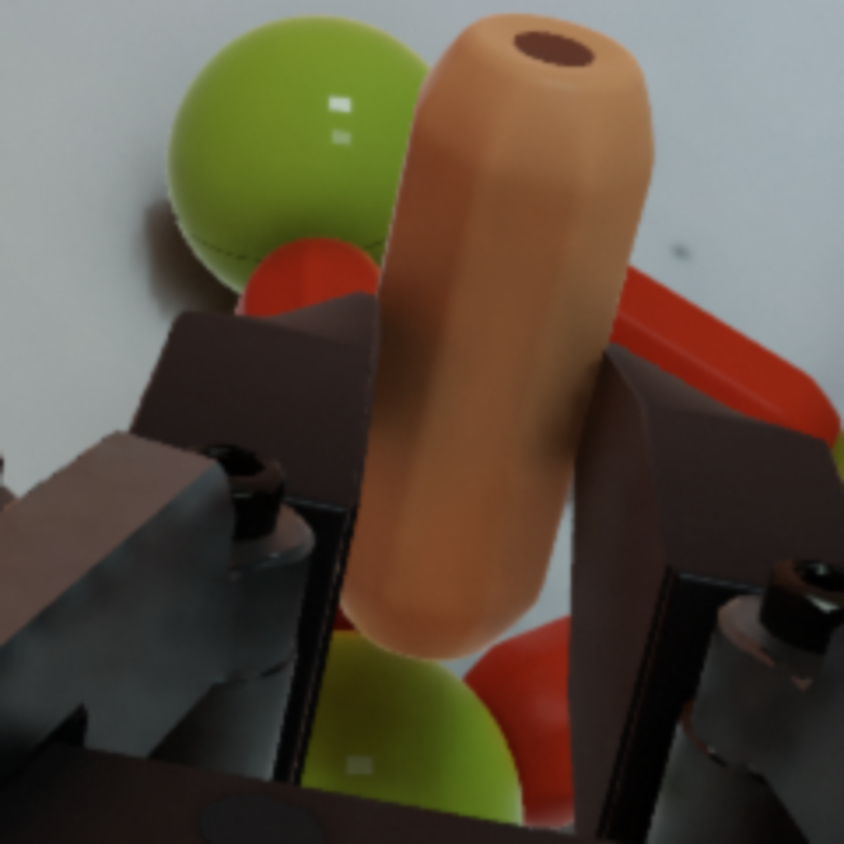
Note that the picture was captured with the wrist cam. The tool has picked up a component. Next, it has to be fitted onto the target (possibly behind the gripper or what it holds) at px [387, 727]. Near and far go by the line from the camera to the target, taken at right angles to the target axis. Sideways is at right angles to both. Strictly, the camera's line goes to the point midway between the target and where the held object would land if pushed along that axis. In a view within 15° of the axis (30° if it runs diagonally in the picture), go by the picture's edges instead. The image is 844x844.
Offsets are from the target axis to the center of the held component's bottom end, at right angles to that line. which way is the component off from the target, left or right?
left
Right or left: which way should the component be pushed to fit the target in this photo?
It should be pushed to the right.
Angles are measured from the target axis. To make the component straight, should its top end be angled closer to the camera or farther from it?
It should be angled closer to the camera.
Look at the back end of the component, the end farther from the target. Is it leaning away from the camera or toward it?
Away
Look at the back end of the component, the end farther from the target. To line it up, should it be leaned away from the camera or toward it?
Toward it
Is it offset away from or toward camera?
Away
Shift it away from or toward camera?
Toward
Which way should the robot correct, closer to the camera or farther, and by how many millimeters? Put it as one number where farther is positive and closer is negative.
-1.5 mm
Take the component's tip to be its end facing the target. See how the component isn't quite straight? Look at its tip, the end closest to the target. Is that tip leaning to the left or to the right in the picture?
Right
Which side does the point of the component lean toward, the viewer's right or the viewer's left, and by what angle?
The viewer's right, 13°
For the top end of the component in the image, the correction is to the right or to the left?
right
